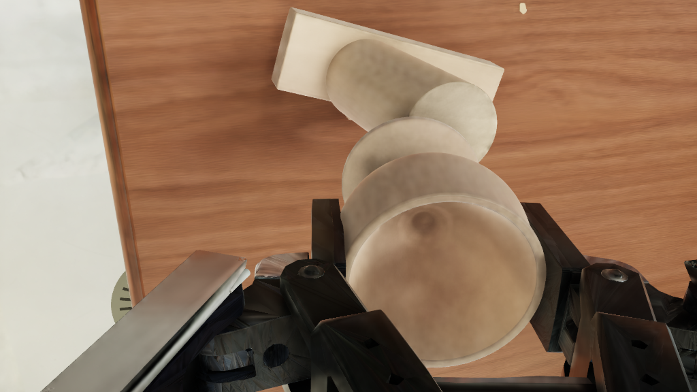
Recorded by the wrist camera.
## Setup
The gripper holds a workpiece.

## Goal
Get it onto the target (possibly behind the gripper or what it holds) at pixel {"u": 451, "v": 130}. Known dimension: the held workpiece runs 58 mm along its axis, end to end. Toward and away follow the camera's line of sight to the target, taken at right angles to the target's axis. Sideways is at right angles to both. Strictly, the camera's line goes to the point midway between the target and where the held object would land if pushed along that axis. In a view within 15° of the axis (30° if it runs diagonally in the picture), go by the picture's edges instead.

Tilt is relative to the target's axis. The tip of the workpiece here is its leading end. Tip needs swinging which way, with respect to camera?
Toward the camera.
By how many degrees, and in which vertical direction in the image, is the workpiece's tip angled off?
9.3° up
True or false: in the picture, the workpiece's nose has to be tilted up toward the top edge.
False
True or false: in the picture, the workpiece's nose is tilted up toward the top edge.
True
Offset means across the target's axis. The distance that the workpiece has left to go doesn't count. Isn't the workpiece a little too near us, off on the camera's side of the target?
Yes
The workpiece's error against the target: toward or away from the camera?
Toward
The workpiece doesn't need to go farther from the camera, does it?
Yes, it does.
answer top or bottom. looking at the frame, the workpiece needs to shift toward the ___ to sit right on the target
top
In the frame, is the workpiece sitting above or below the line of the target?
Below
